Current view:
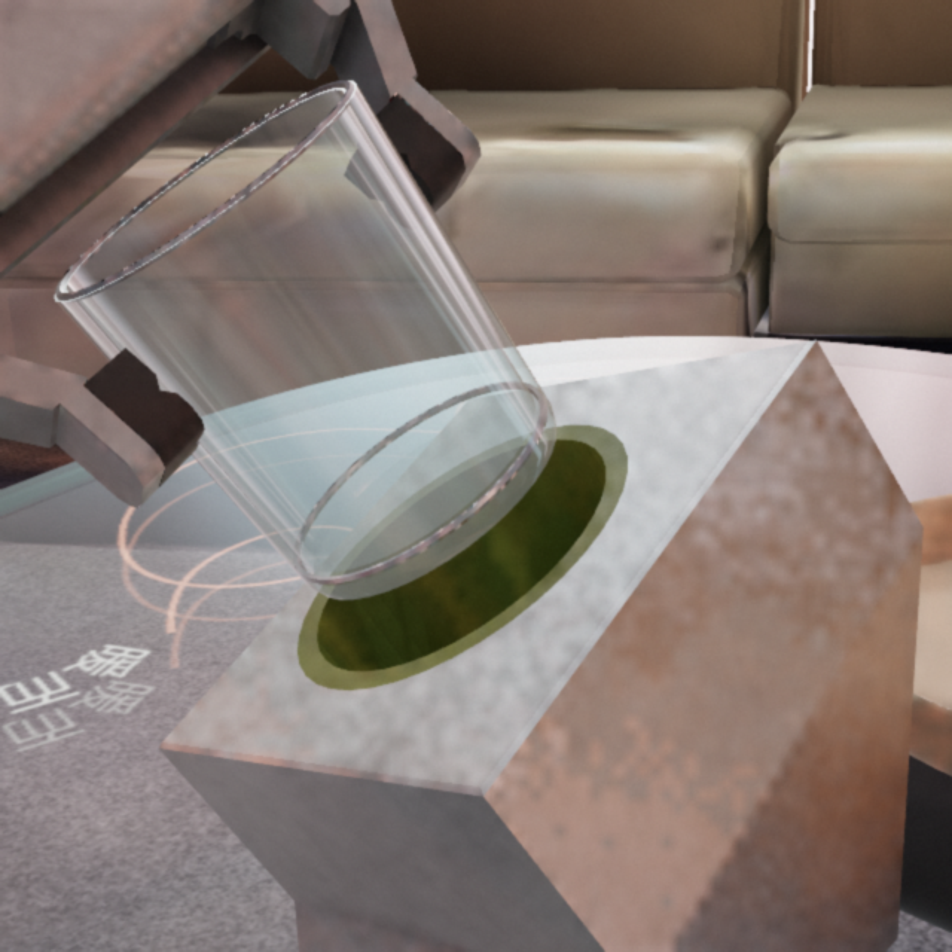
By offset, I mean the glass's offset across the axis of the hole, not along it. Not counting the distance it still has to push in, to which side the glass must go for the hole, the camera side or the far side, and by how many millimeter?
To the camera side, 5 mm.
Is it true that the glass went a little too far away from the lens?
Yes
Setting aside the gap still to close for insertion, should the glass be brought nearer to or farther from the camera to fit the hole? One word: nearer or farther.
nearer
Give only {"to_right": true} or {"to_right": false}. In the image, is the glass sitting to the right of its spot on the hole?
{"to_right": true}
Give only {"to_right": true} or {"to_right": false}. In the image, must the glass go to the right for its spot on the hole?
{"to_right": false}
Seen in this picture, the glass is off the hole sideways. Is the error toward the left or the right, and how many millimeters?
Toward the right, 2 mm
